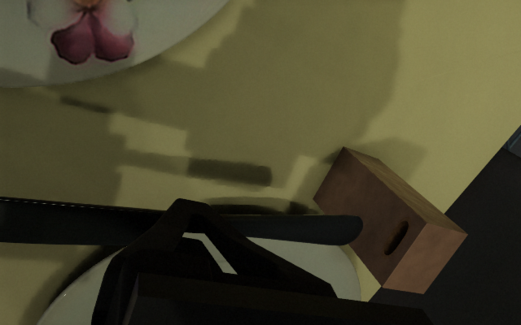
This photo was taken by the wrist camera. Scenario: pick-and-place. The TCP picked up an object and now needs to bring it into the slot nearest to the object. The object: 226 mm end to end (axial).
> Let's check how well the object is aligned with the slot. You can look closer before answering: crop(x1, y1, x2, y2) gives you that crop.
crop(260, 130, 450, 320)
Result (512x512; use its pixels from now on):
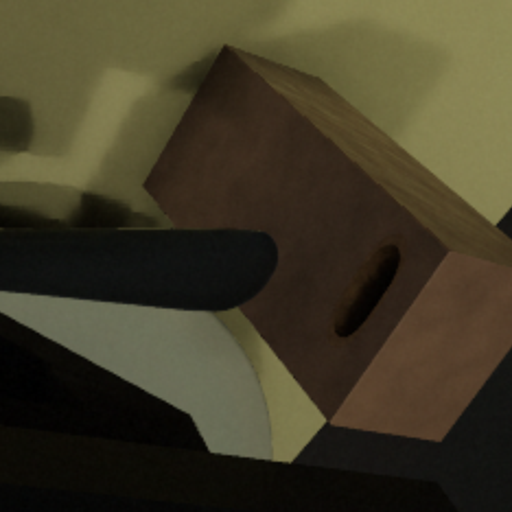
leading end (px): (271, 272)
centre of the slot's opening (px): (366, 291)
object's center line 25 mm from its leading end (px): (184, 269)
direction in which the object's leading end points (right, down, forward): [0.83, 0.12, 0.55]
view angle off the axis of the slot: 42 deg
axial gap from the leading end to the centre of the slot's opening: 25 mm
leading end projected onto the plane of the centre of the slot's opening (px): (352, 291)
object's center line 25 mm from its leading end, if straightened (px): (181, 251)
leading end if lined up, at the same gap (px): (284, 271)
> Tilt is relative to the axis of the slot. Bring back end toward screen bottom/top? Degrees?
Toward screen top, 8°
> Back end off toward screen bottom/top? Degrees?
Toward screen bottom, 8°
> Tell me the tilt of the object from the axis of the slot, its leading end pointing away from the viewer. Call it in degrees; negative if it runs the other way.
+4
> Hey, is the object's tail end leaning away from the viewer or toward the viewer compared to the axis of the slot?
toward
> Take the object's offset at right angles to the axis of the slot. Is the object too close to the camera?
No.
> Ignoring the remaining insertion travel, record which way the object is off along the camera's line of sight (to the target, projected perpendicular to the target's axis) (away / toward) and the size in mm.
Away, 4 mm
